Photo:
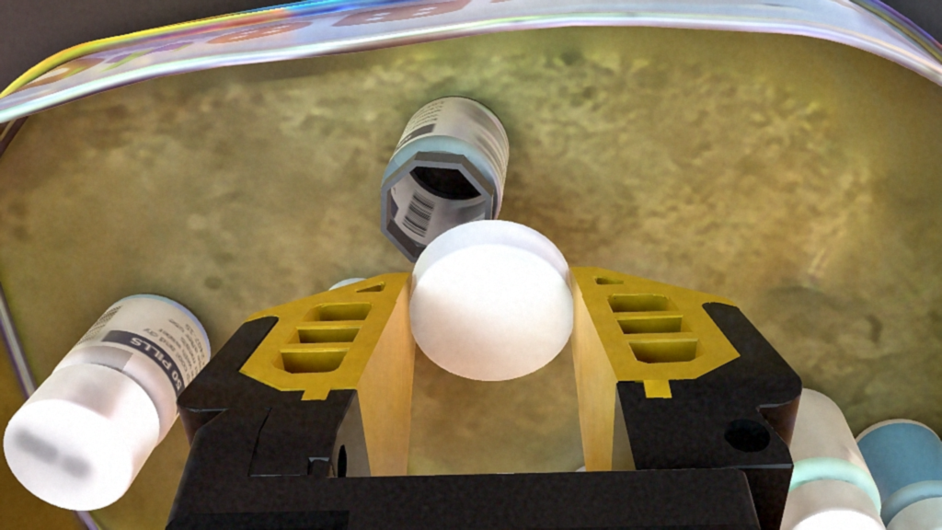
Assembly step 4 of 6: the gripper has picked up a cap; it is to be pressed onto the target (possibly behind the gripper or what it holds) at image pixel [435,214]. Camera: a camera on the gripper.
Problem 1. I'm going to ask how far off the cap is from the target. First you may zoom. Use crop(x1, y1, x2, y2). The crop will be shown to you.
crop(340, 80, 690, 430)
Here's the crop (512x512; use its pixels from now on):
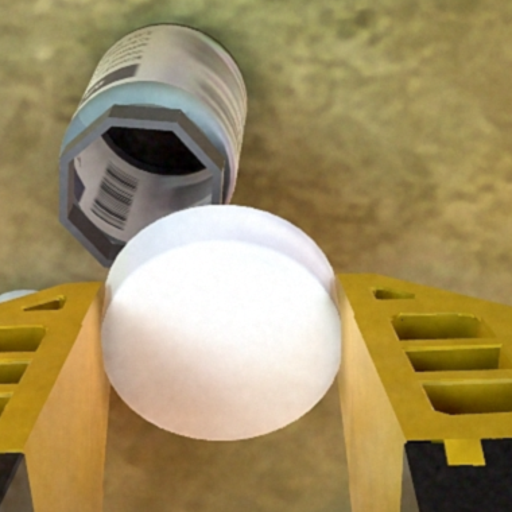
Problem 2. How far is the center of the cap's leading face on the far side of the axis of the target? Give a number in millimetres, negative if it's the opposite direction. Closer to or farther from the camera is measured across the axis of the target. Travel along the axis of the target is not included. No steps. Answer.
1
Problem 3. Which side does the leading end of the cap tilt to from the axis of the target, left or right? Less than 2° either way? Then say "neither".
Left
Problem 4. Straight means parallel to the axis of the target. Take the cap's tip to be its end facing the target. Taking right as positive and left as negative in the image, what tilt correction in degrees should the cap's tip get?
5.8°
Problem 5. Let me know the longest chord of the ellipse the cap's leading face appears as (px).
235 px
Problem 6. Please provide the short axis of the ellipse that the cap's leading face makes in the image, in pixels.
193 px
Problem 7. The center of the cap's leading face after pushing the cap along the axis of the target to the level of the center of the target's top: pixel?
(232, 221)
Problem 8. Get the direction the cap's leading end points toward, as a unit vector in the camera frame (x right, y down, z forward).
[0.01, -0.55, 0.84]
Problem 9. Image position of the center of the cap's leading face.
(221, 304)
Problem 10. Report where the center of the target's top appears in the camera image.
(139, 197)
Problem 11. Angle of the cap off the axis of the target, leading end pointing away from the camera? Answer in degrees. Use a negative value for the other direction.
-7.4
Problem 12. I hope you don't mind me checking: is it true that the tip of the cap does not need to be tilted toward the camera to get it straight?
Yes
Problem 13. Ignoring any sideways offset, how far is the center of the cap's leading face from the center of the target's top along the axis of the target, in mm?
30 mm
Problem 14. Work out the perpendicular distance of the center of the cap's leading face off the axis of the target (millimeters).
15 mm
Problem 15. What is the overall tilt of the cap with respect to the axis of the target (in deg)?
9.4°
